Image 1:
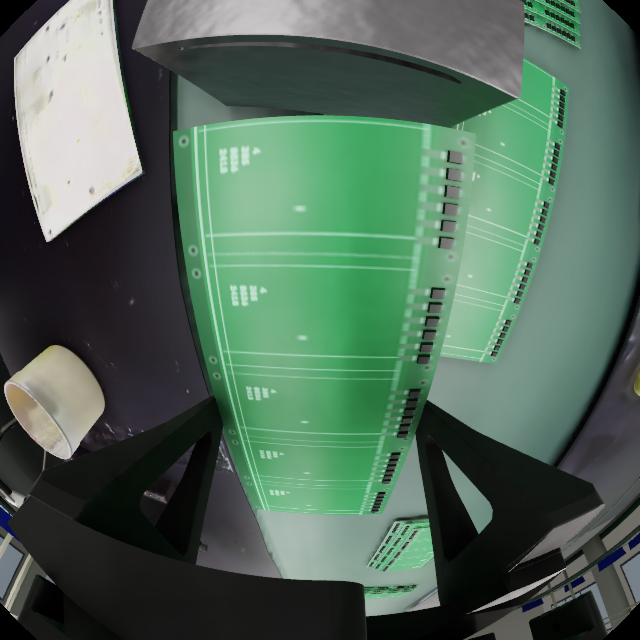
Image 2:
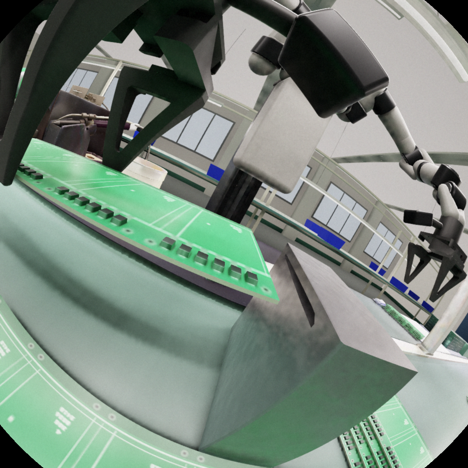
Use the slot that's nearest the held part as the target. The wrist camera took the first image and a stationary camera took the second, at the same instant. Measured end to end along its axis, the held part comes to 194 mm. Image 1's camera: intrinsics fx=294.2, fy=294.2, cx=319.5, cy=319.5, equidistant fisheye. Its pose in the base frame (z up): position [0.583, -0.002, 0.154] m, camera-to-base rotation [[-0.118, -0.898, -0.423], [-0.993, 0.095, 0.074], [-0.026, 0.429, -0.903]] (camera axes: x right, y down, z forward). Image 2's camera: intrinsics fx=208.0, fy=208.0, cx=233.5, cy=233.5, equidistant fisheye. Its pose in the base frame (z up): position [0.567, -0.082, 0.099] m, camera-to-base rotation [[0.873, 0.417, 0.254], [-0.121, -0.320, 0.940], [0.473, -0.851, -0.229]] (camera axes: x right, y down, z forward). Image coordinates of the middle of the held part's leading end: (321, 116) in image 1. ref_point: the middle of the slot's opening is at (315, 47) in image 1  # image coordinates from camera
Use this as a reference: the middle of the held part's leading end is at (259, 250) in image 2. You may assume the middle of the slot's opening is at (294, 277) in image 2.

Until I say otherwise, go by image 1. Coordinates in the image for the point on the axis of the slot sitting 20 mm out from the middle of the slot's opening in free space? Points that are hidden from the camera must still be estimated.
(302, 110)

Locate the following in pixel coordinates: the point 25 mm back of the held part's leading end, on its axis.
(320, 210)

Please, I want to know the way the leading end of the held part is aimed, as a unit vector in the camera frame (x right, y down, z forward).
[0.01, -0.87, -0.49]

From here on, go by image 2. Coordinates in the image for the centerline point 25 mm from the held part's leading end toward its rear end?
(205, 227)

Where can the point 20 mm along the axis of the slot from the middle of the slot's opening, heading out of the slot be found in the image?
(258, 257)

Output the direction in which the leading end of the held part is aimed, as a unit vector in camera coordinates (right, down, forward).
[0.91, 0.40, 0.12]

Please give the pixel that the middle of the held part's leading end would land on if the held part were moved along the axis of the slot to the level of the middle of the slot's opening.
(301, 274)

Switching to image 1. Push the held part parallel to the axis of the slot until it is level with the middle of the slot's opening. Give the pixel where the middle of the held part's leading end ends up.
(337, 43)

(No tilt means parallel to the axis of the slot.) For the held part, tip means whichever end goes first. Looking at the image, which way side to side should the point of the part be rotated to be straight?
Right

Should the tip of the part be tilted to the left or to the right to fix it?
The tip should be tilted to the right.

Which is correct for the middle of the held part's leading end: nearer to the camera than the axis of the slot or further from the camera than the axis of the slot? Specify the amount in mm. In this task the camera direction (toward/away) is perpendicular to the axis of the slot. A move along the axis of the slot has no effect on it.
4.8 mm nearer

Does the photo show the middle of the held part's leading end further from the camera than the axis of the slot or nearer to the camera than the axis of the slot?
nearer

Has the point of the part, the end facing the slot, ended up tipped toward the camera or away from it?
Toward the camera

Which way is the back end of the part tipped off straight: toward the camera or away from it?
The back end is tipped away from the camera.

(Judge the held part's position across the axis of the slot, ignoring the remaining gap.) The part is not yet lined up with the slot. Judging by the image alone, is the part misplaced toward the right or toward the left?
Toward the right

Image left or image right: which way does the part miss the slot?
Image right
